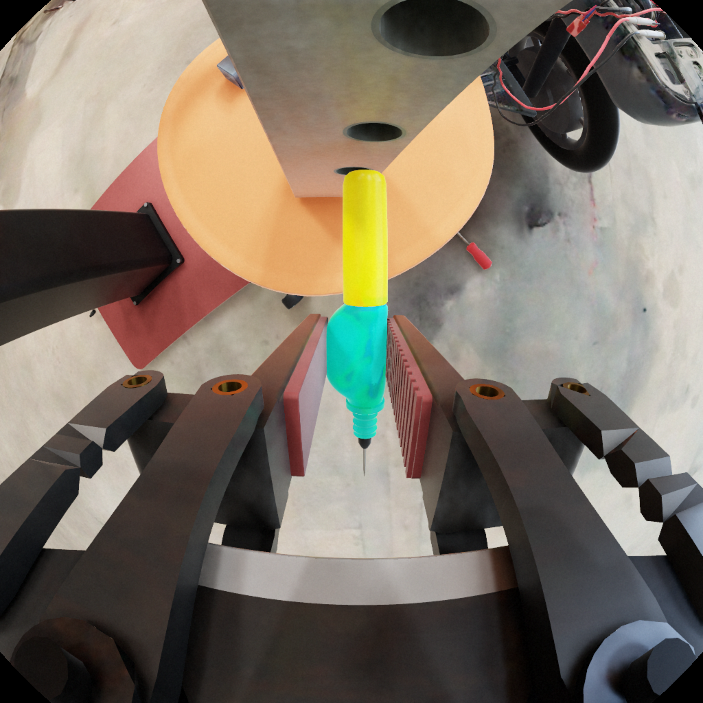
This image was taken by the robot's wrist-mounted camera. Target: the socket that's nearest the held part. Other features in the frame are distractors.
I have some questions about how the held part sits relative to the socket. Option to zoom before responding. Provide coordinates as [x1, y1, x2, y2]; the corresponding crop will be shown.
[210, 100, 470, 360]
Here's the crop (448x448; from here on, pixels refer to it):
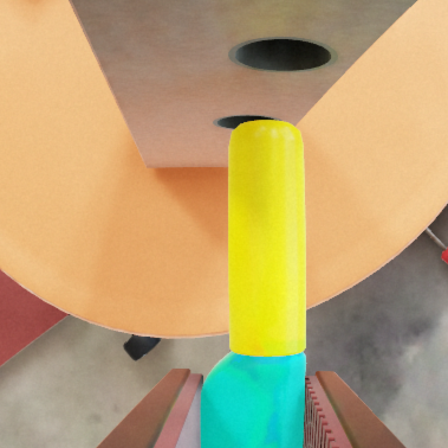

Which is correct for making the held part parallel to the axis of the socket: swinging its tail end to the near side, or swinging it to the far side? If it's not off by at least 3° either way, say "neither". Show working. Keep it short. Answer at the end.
If it were straight, the held part would be seen about 76° from end-on
It's seen about 77° from end-on
Its tail end leans 77 - 76 = 1° to the far side, so its leading end points to the near side
Final answer: neither

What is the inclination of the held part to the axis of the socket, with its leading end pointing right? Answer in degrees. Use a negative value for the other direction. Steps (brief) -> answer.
Leading end at (265, 122)
50 mm back along its center line: (267, 353)
If it were straight, that would be at (263, 353)
The difference has a component of 4.2 px right
At about 4.61 px/mm, that's 4.2 / 4.61 = 0.9 mm
Its tail end leans asin(0.9 / 50) = 1° that way, so its leading end points left
Final answer: -1

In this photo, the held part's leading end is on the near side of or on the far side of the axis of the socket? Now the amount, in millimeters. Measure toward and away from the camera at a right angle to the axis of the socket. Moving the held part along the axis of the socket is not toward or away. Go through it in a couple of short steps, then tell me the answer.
Leading end at (265, 122), socket at (283, 56)
Gap along the axis ≈ 13.0 mm
Pushed straight in, it lands at (266, 67)
Its miss has a component of 11.1 px to the far side
Scale that way ≈ 1.56 px/mm
Offset = 11.1 / 1.56 = 7.1 mm
Final answer: 7.1 mm to the far side

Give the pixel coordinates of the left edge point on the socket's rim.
(234, 56)

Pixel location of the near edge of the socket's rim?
(283, 39)

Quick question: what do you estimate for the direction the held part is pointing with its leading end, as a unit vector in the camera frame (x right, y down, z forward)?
[-0.01, -0.94, -0.33]

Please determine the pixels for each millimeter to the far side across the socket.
1.7
